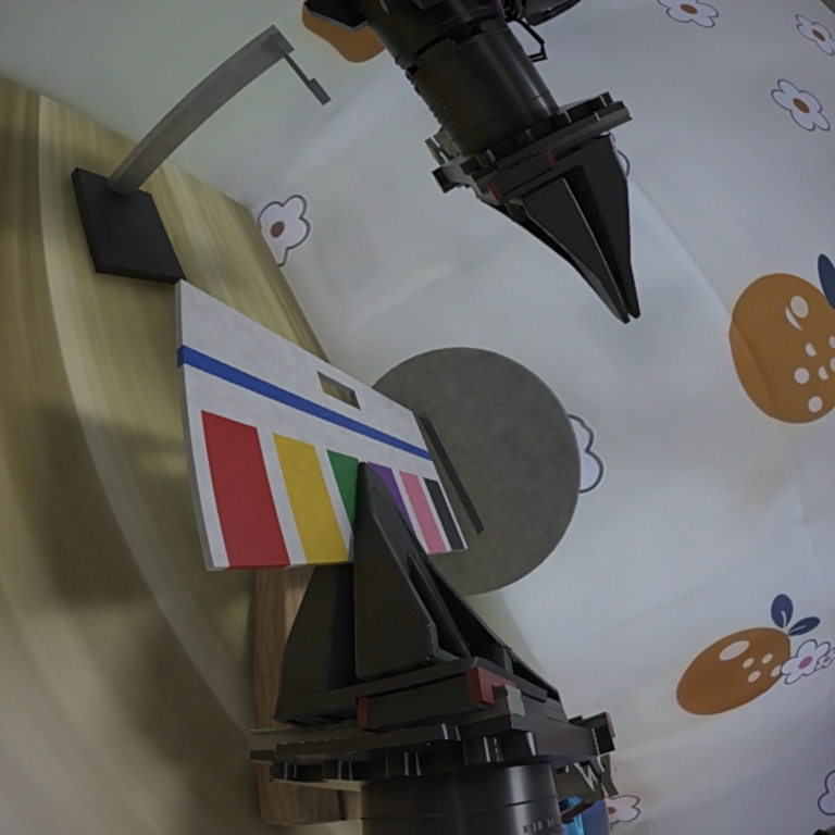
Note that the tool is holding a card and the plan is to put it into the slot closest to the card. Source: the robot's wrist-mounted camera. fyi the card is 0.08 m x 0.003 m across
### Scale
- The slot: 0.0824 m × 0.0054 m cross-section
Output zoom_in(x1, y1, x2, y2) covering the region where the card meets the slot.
zoom_in(150, 250, 650, 750)
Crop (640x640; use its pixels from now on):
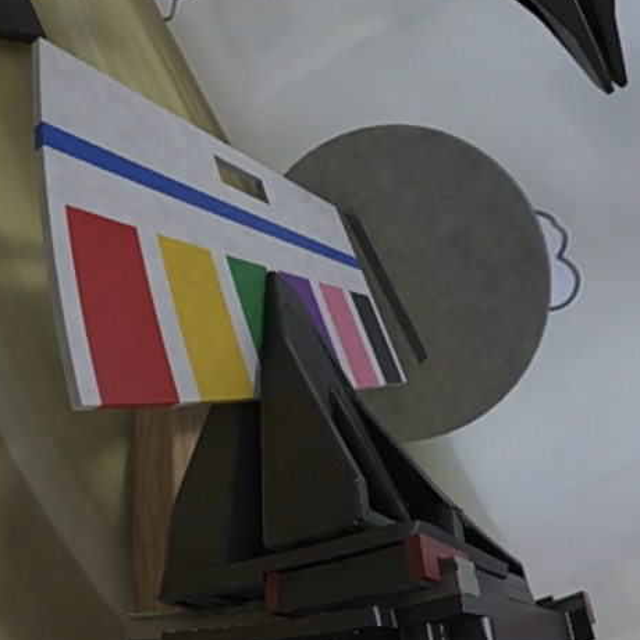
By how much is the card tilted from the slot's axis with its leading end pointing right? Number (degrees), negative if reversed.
6
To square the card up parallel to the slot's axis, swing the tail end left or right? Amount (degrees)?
Right, 6°
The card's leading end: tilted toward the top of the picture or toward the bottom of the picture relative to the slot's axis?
Down
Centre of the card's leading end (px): [366, 291]
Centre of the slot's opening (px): [385, 284]
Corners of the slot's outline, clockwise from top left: [342, 211], [351, 205], [430, 360], [419, 364]
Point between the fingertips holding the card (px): [289, 301]
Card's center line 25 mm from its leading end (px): [340, 284]
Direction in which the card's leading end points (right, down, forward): [0.42, 0.24, 0.88]
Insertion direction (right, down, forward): [0.33, 0.10, 0.94]
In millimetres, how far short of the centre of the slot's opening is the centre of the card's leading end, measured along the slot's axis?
Hard to tell at this size: probably 13 to 40 mm. A closer look would help.
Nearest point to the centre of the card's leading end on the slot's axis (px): [362, 286]
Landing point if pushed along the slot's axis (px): [389, 288]
